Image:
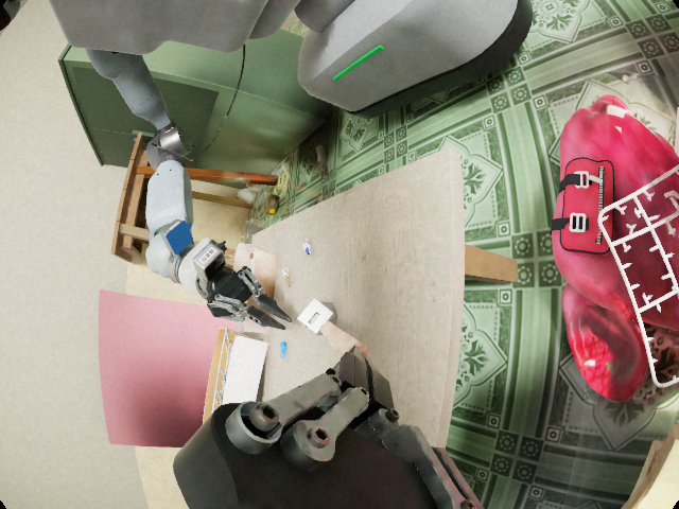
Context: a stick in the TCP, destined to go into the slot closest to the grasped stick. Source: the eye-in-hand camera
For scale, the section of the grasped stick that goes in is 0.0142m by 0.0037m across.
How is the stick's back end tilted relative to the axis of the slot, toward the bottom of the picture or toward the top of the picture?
down

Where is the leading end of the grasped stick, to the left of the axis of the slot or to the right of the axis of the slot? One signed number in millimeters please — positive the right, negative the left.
+12.4

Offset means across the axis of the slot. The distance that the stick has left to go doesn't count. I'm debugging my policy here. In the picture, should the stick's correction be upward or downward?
Upward

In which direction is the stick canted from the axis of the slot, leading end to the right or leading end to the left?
left

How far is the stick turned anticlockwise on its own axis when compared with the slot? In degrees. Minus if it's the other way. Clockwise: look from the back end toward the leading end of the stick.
-13

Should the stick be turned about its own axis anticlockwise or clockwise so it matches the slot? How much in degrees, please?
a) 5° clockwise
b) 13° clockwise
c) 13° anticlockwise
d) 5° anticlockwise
c
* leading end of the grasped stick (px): (324, 325)
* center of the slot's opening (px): (313, 318)
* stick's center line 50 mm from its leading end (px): (329, 330)
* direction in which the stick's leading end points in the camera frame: [-0.15, 0.15, 0.98]
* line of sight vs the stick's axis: 8°

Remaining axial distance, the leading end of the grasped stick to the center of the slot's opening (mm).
Can't tell exactly from nearly end-on: about 0 to 17 mm. A look from the side would settle it.
